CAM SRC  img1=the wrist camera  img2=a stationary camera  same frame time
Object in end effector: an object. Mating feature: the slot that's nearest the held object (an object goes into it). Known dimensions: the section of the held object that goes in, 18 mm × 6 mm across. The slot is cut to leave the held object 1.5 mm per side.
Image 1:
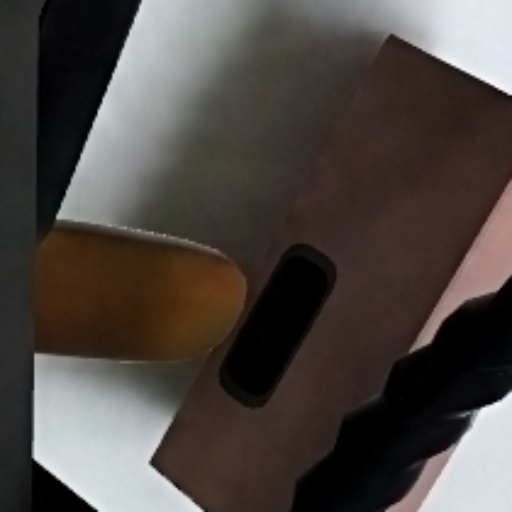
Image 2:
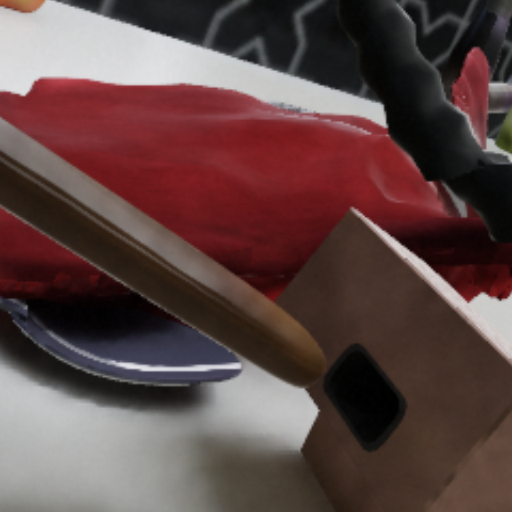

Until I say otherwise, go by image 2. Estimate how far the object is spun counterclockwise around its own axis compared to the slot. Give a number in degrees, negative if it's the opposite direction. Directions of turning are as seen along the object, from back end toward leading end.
-5
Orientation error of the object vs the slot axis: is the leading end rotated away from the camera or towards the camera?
away
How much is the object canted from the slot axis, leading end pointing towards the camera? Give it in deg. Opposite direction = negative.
-5
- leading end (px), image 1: (228, 312)
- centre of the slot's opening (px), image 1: (276, 326)
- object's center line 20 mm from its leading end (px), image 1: (134, 297)
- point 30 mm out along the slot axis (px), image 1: (143, 287)
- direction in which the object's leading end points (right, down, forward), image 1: [0.71, 0.09, 0.69]
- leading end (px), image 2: (314, 365)
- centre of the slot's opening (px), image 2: (362, 394)
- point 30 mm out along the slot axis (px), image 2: (228, 308)
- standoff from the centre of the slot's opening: 1.11 cm
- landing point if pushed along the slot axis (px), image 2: (361, 396)
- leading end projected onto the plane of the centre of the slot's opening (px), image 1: (275, 326)
